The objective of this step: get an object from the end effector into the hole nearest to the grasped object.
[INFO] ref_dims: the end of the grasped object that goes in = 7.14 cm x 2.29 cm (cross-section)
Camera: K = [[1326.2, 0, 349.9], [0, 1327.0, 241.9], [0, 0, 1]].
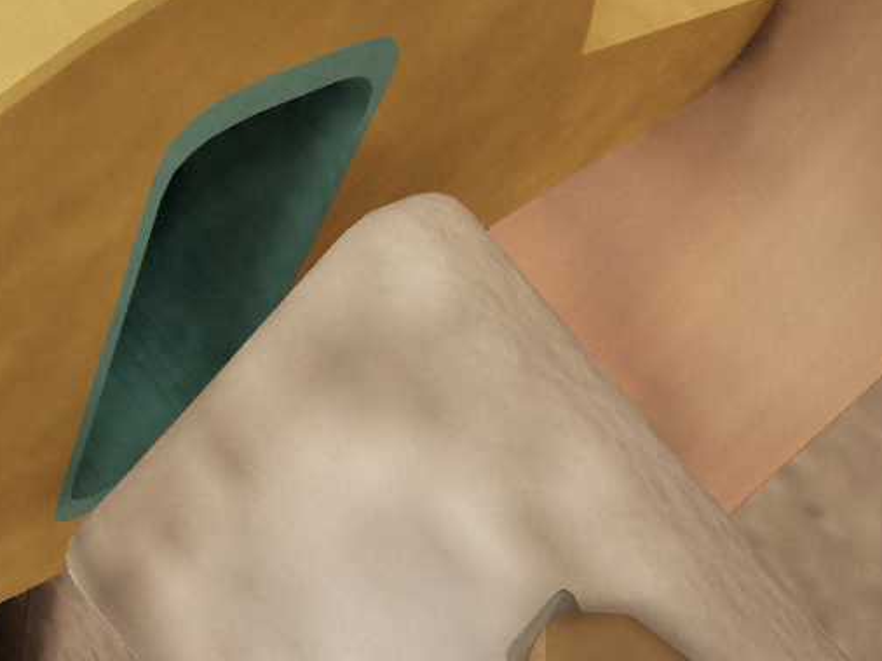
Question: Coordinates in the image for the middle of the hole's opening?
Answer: [204, 316]

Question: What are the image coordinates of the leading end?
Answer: [230, 372]

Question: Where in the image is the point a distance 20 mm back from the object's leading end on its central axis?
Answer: [334, 502]

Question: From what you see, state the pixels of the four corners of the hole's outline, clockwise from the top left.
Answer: [179, 143], [391, 59], [219, 424], [58, 516]

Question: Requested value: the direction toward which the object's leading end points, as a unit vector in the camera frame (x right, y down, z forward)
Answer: [-0.64, -0.75, 0.20]

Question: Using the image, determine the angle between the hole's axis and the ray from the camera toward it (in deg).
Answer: 70

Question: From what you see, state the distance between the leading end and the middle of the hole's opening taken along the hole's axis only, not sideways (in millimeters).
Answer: 6.9

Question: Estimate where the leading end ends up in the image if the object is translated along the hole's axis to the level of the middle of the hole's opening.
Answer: [196, 330]

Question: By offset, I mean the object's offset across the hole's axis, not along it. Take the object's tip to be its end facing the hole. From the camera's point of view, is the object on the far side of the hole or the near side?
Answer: The far side

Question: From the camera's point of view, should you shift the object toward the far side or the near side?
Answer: The near side

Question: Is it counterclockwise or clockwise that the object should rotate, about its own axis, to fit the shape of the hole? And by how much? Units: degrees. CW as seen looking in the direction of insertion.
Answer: 19° counterclockwise

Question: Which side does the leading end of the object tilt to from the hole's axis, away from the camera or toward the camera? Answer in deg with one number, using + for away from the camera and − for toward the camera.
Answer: -7

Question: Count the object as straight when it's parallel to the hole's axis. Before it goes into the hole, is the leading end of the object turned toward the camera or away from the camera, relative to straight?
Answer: toward

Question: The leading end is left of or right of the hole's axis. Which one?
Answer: left

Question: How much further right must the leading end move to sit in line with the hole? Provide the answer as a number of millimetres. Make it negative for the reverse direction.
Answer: +1.8

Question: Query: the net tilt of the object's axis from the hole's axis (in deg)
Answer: 7
